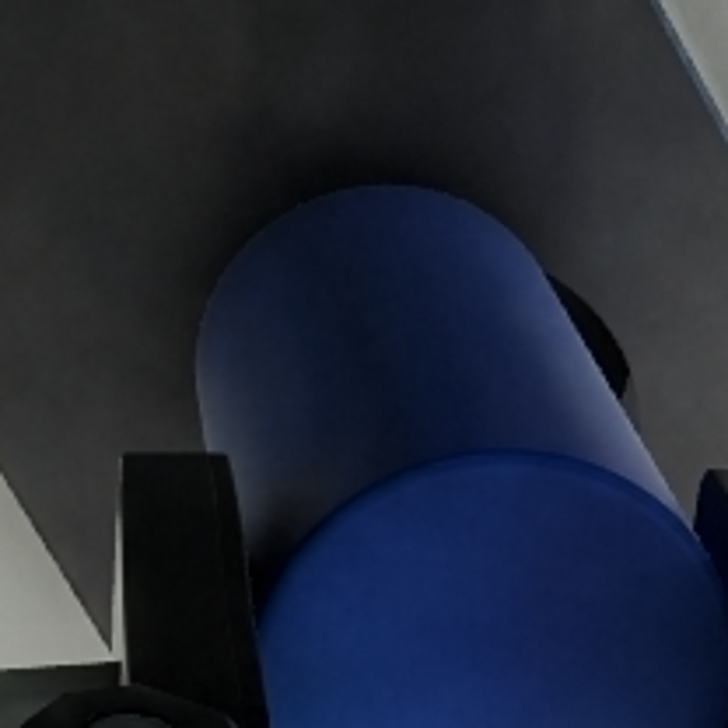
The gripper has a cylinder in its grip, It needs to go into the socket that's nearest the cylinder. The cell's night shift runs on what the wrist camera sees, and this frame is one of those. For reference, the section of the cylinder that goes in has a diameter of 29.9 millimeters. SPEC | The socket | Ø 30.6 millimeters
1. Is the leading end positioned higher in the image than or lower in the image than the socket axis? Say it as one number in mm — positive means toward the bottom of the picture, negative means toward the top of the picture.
-6.5
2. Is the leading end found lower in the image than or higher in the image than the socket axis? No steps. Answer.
Higher
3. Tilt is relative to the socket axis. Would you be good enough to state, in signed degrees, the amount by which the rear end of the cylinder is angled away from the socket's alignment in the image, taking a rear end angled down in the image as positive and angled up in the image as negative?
+5°
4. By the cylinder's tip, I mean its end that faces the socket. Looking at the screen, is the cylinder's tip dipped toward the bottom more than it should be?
No
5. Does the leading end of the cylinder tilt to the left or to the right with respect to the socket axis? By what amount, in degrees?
Left, 11°
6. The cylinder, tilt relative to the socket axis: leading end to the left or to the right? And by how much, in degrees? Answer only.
Left, 11°
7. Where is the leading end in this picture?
(378,360)
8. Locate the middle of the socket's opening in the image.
(452,431)
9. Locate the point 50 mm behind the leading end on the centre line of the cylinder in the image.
(465,620)
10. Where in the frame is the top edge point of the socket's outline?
(458,248)
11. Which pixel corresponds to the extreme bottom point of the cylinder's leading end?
(371,530)
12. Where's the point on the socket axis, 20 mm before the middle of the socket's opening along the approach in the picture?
(440,500)
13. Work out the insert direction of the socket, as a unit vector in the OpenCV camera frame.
[0.16, -0.28, 0.95]
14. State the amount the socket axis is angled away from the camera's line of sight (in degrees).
15°
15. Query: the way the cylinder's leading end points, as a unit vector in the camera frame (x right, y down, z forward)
[-0.02, -0.38, 0.93]
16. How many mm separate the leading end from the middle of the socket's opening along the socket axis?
3.1 mm
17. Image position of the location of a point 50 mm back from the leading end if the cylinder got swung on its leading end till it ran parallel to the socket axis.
(322,547)
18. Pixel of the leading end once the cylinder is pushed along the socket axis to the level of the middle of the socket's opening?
(381,352)
